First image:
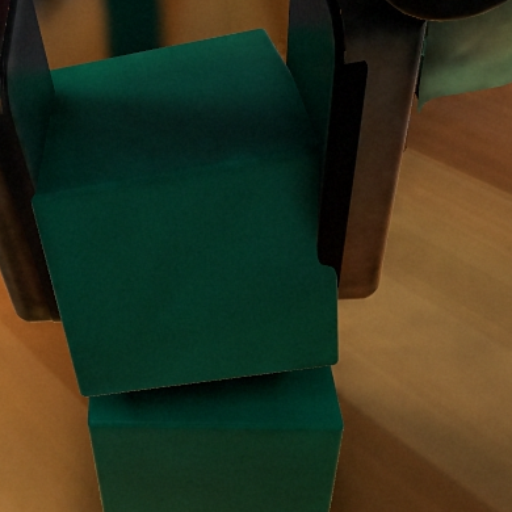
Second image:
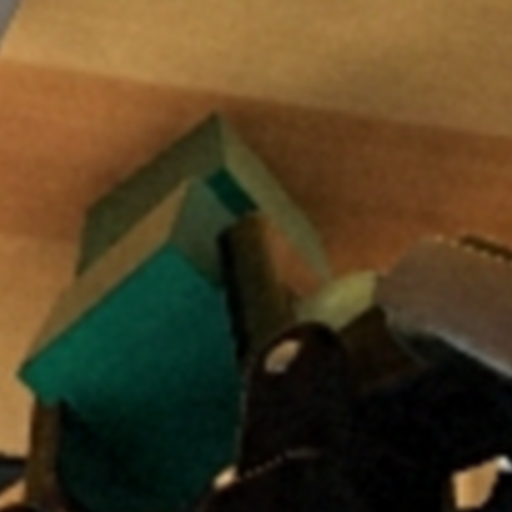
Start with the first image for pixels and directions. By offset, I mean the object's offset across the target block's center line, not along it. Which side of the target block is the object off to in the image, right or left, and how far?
Left, 2.0 mm
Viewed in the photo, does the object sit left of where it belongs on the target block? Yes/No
Yes
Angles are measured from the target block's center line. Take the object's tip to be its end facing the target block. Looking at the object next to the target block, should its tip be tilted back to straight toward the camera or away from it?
Its tip should be tilted back away from the camera.
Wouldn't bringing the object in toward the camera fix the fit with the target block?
Yes
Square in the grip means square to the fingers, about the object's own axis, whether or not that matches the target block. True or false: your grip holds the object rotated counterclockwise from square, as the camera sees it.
True
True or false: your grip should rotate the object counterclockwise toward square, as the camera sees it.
False
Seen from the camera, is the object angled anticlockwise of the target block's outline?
Yes
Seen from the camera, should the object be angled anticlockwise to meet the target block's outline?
No
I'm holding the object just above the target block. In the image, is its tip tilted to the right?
Yes
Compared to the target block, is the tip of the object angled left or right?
Right.
